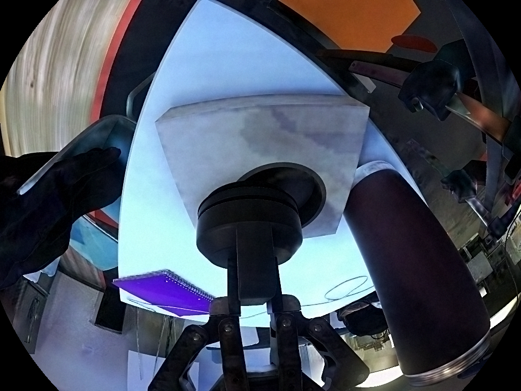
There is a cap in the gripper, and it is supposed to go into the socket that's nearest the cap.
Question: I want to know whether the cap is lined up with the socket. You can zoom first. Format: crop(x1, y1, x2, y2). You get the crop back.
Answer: crop(120, 80, 390, 350)
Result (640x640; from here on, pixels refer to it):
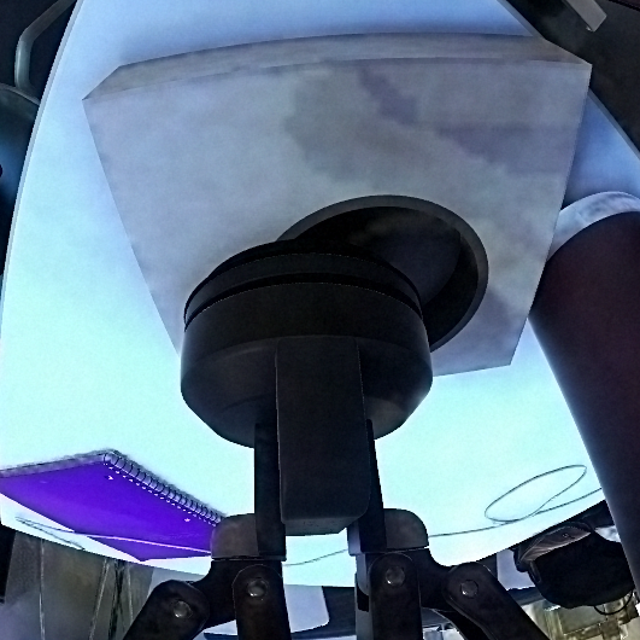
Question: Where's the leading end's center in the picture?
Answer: [302, 308]
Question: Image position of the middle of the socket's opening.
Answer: [373, 299]
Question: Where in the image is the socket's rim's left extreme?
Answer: [265, 313]
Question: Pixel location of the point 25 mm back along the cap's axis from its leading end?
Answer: [306, 375]
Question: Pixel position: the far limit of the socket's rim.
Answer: [377, 364]
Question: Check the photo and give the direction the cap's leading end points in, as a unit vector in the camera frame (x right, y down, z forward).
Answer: [-0.09, -0.79, 0.61]
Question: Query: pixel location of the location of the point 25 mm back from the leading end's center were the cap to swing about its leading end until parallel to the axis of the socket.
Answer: [305, 367]
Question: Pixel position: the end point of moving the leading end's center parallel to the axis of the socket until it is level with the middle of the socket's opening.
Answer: [301, 289]
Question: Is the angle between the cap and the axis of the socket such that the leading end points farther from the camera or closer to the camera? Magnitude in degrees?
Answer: 11° closer
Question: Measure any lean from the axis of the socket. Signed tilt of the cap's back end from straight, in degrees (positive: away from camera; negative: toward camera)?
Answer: +11°
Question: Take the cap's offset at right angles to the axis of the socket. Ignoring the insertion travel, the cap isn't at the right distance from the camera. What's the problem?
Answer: It's too close to the camera.
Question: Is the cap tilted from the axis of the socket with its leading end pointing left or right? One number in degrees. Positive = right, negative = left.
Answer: 1
